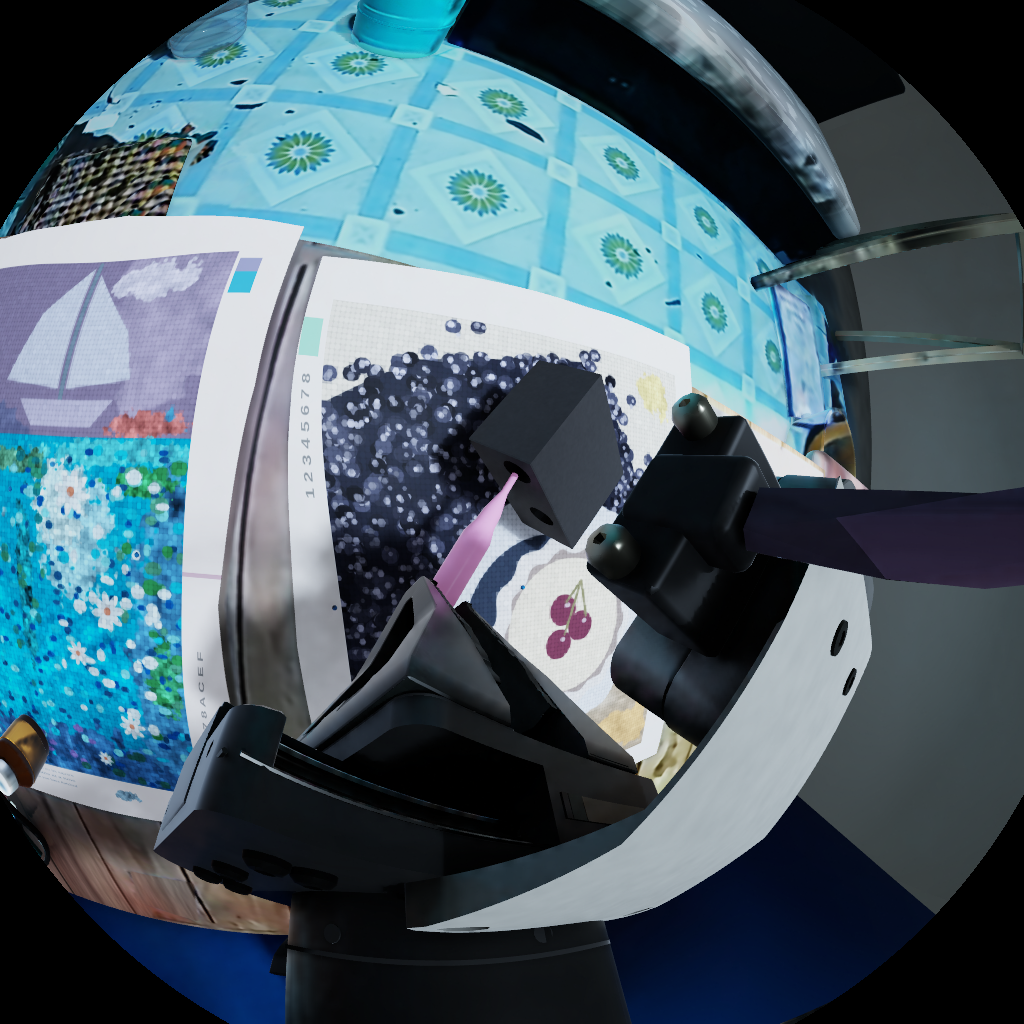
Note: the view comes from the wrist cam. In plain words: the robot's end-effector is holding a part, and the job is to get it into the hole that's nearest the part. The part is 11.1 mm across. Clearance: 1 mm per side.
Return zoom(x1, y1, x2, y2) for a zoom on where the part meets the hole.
zoom(440, 430, 580, 570)
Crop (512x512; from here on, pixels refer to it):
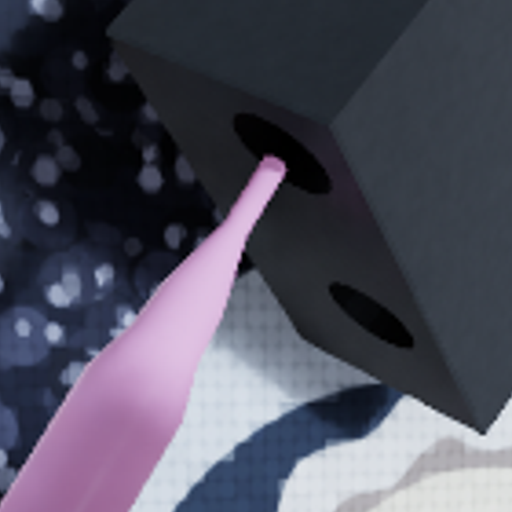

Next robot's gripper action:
Tilt the part's tail end 6° left and 8° away from the camera, pivoting on its leading end. Then push it straight in.
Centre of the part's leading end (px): (275, 164)
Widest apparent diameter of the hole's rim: 122 px
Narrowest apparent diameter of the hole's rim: 40 px
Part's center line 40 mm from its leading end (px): (83, 480)
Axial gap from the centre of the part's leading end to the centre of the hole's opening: 1 mm
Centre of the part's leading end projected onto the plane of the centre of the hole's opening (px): (282, 155)
